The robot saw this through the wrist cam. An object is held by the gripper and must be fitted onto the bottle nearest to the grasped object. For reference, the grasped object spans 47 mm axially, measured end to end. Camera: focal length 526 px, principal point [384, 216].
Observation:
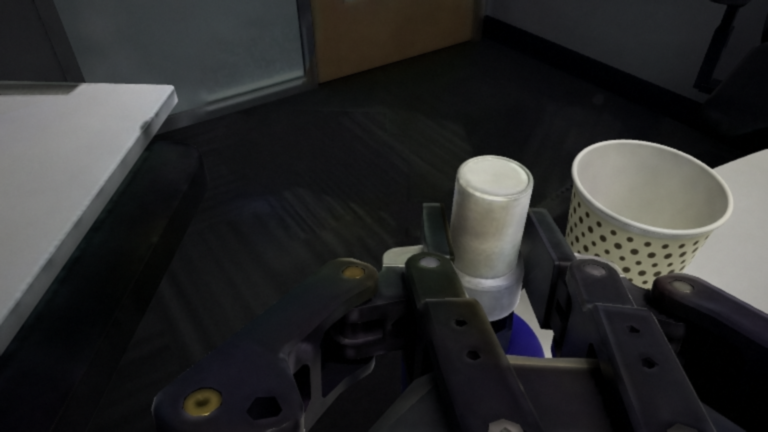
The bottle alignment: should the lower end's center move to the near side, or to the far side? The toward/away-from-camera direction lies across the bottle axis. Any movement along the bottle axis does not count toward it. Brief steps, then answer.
Lower end at [475, 288], bottle at [479, 312]
Gap along the axis ≈ 3.2 mm
Pushed straight on, it lands at [474, 295]
Its miss has a component of 16.4 px to the far side
Scale that way ≈ 2.24 px/mm
Offset = 16.4 / 2.24 = 7.3 mm
Final answer: Near side
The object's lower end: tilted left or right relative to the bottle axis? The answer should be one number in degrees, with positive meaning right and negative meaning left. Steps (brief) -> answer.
Lower end at [475, 288]
30 mm back along its center line: [487, 221]
If it were straight, that would be at [486, 220]
The difference has a component of 1.6 px right
At about 3.38 px/mm, that's 1.6 / 3.38 = 0.5 mm
Its back end leans asin(0.5 / 30) = 1° that way, so its lower end points left
Final answer: -1
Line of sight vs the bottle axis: 41°
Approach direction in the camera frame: [0.01, 0.77, 0.64]
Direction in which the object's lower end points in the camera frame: [-0.01, 0.77, 0.64]
